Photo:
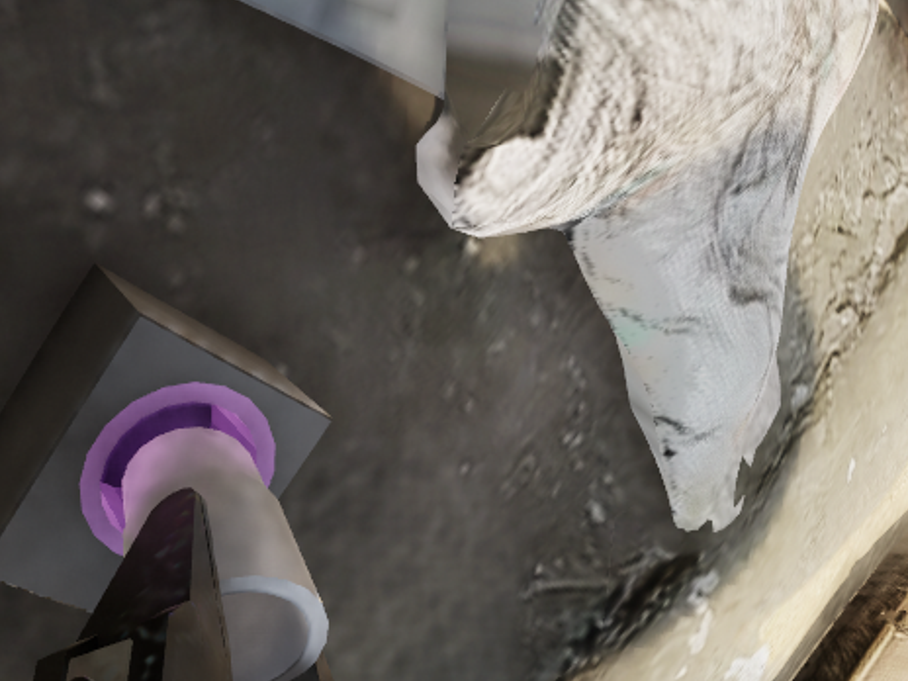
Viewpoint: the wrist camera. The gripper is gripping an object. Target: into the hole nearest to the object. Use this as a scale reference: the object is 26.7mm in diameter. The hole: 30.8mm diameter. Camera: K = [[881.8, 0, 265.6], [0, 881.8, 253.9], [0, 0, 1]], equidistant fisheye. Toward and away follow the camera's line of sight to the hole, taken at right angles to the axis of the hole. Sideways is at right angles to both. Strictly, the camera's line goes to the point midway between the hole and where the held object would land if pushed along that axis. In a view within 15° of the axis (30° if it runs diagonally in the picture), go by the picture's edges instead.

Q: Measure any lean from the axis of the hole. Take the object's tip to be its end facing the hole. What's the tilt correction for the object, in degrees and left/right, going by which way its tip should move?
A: 12° left
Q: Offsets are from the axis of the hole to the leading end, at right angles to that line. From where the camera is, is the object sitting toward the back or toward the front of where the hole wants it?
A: front
